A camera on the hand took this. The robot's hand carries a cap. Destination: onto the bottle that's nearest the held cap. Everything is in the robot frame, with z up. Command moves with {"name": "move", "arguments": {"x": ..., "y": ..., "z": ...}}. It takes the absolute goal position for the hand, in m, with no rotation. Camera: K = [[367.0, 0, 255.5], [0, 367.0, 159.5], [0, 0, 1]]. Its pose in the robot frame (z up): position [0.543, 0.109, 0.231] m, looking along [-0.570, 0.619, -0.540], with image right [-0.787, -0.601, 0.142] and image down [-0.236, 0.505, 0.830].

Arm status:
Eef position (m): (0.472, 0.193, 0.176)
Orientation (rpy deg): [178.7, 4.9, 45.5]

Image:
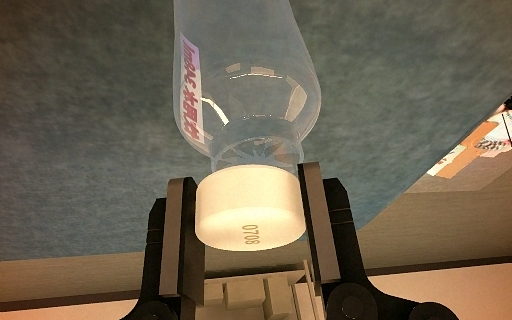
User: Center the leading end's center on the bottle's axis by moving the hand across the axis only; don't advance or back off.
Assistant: {"name": "move", "arguments": {"x": 0.467, "y": 0.191, "z": 0.176}}
